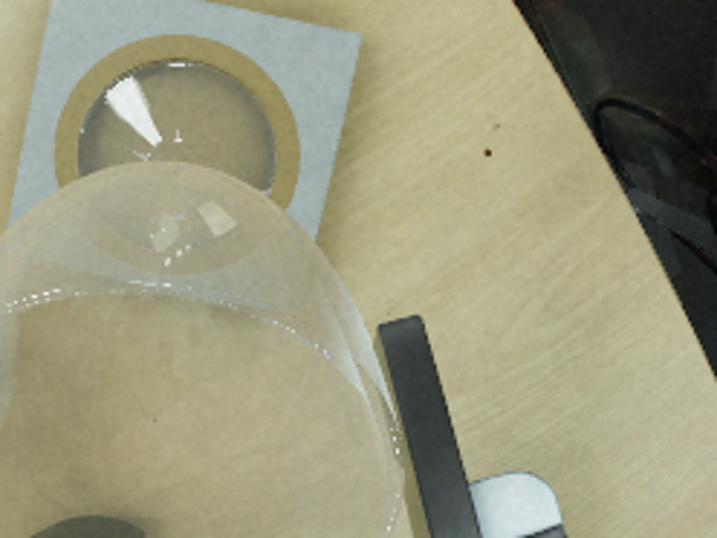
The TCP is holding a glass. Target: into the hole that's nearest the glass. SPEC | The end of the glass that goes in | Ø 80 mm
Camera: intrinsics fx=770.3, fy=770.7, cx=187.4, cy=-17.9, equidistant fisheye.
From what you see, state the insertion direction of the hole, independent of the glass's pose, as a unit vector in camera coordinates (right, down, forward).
[0.02, 0.04, 1.00]
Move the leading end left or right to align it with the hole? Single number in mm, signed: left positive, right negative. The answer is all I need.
0.2
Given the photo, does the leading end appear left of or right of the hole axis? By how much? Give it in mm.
right, 0.2 mm
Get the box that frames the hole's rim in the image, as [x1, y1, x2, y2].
[77, 59, 276, 252]
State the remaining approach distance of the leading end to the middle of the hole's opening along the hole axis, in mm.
Can't tell exactly when looking along the axis: probably 0 to 32 mm. A side view would help.
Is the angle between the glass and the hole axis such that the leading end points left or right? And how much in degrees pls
left, 1°
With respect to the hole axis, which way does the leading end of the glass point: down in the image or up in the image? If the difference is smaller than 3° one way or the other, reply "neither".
up
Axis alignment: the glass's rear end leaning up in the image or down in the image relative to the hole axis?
down
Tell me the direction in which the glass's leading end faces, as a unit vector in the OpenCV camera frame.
[0.01, -0.03, 1.00]
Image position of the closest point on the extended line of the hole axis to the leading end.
(175, 160)
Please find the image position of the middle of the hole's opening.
(176, 158)
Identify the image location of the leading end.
(176, 160)
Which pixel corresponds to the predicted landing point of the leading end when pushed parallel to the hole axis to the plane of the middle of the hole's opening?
(176, 157)
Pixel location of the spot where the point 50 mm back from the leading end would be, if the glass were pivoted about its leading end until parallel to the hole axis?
(170, 188)
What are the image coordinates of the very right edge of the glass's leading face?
(277, 159)
